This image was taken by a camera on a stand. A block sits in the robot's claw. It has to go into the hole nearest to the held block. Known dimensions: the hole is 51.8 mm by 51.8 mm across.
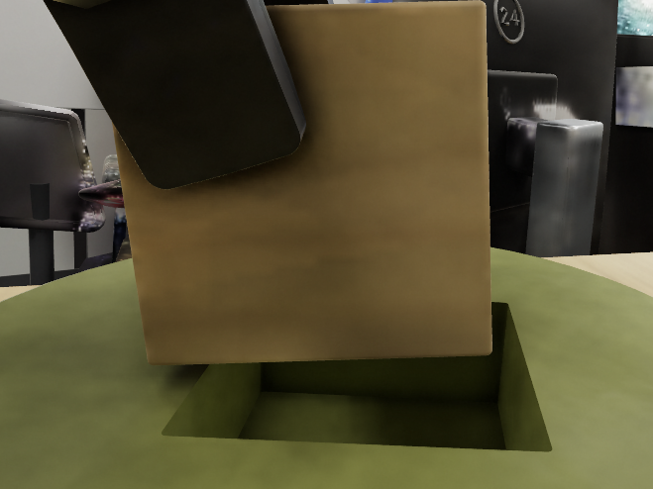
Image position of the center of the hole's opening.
(377, 352)

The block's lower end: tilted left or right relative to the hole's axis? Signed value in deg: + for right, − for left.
6.5

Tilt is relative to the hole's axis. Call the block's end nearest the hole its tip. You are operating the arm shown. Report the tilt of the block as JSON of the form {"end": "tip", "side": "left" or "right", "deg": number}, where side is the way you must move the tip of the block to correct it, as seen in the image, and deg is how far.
{"end": "tip", "side": "left", "deg": 6.5}

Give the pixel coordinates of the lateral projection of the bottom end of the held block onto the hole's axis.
(379, 320)

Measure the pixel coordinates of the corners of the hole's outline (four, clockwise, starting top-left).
(263, 288), (507, 302), (553, 452), (158, 435)

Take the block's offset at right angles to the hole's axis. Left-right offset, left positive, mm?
5.6 mm

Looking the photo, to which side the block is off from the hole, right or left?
Left

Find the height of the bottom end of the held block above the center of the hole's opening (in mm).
5.9

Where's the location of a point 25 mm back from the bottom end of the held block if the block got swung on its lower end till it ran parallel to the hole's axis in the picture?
(356, 163)

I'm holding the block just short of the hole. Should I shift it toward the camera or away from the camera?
I should shift it toward the camera.

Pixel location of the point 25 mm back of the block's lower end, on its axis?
(340, 163)

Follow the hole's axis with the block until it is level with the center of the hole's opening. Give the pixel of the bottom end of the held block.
(347, 323)

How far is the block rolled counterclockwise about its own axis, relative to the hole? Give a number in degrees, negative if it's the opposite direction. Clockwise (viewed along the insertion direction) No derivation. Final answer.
-2.4

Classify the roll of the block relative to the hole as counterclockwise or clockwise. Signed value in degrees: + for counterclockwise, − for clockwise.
-2.4

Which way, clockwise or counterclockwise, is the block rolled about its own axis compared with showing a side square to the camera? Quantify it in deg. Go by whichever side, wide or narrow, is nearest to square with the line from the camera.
11.2° clockwise

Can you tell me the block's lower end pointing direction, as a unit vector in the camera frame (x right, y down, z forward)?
[0.02, 0.98, 0.22]

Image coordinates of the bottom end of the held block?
(349, 294)
